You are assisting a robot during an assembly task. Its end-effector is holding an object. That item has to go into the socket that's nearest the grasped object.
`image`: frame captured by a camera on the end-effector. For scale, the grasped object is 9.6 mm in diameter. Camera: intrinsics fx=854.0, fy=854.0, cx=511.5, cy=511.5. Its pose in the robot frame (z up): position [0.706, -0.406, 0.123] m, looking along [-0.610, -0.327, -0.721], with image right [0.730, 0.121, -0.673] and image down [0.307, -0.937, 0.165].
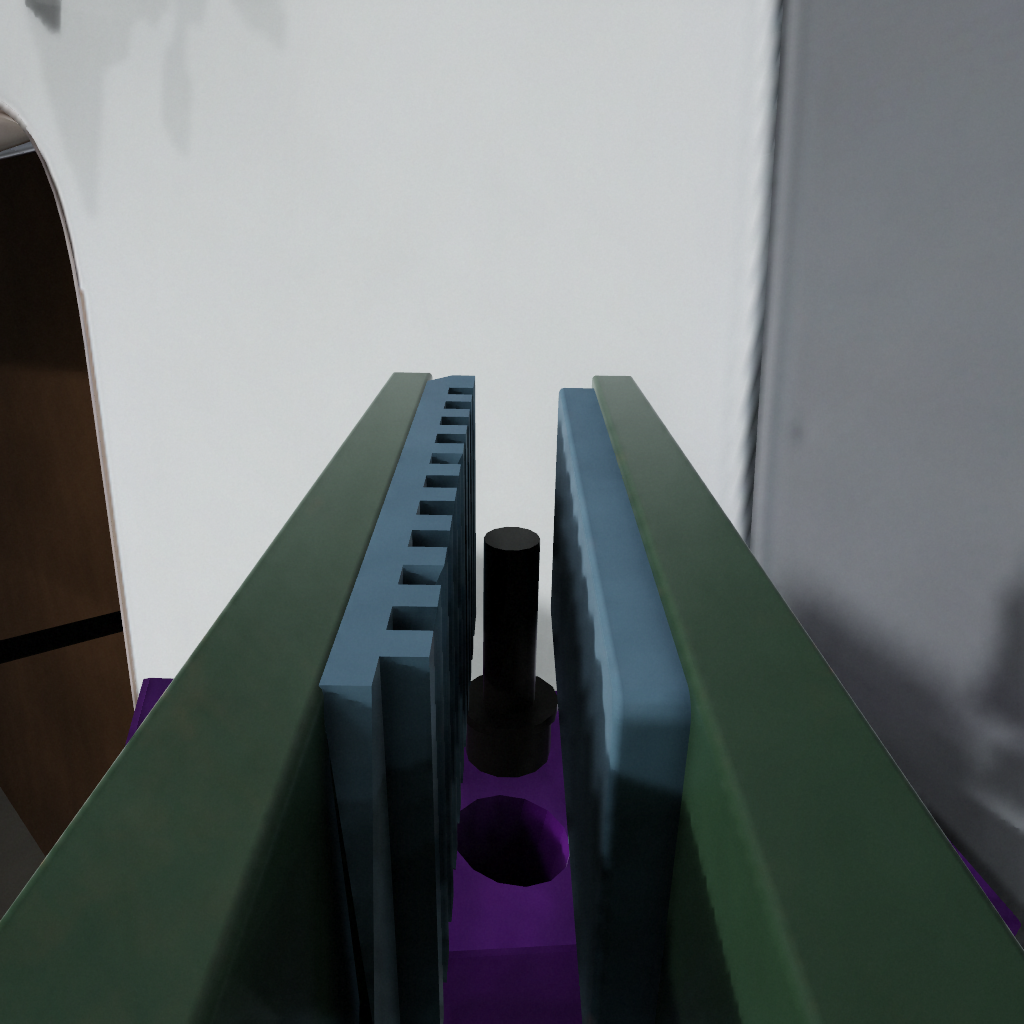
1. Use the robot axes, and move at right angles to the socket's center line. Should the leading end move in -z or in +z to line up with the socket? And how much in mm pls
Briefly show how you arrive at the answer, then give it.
Move right ≈ 2.7 mm, along [0.83, -0.09, -0.55]
Move away from the camera ≈ 3.2 mm, along [-0.55, 0.06, -0.83]
z: 2.7 × -0.55 + 3.2 × -0.83 = -4.1 mm
=> -z, 4.1 mm
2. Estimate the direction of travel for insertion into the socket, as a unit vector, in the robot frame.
[-0.10, -0.99, 0.00]
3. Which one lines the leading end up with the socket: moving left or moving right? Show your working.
Leading end at (507, 749), socket at (512, 838)
Gap along the axis ≈ 13.8 mm
Pushed straight in, it lands at (482, 853)
Its miss has a component of 25.1 px left
Scale that way ≈ 9.4 px/mm
Offset = 25.1 / 9.4 = 2.7 mm
=> right
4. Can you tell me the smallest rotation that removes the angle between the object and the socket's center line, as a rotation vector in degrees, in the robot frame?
[-7, 1, -7]
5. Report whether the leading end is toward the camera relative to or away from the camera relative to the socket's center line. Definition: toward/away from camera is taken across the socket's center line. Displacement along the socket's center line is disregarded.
toward
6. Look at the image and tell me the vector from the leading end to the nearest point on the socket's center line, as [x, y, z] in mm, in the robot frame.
[0.4, 0.0, -4.2]
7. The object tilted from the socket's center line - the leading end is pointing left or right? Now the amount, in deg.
right, 10°
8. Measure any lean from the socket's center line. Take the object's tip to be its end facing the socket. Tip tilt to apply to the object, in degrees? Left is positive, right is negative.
+10°
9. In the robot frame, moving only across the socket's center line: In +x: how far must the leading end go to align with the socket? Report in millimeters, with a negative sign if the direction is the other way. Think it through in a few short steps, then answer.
Move right ≈ 2.7 mm, along [0.83, -0.09, -0.55]
Move away from the camera ≈ 3.2 mm, along [-0.55, 0.06, -0.83]
x: 2.7 × 0.83 + 3.2 × -0.55 = 0.5 mm
=> 0.5
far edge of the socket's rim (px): (521, 797)
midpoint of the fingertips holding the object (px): (510, 503)
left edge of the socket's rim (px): (454, 821)
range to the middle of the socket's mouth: 9.9 cm
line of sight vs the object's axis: 51°
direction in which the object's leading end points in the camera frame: [-0.02, 0.92, 0.40]
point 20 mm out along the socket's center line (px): (551, 686)
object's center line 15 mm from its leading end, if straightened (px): (539, 619)
